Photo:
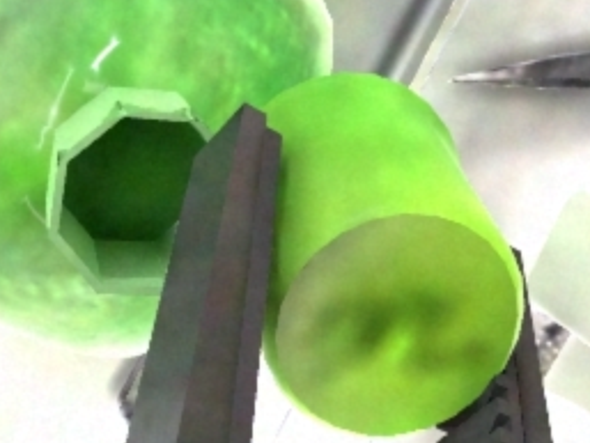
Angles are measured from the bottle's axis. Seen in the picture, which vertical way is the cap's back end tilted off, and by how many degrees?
Down, 14°

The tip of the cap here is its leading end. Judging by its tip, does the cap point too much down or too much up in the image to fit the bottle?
up

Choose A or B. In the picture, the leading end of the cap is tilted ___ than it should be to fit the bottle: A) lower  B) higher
B

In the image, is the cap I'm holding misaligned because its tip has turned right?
Yes

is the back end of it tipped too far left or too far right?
left

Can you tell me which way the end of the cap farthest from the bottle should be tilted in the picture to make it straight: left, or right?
Right

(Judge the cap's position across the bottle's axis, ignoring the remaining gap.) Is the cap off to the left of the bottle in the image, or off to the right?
It's off to the right.

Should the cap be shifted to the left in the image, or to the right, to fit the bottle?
It should be shifted to the left.

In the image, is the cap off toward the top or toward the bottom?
Top

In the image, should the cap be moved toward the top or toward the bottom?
Bottom

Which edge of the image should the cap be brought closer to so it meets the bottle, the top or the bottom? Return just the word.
bottom
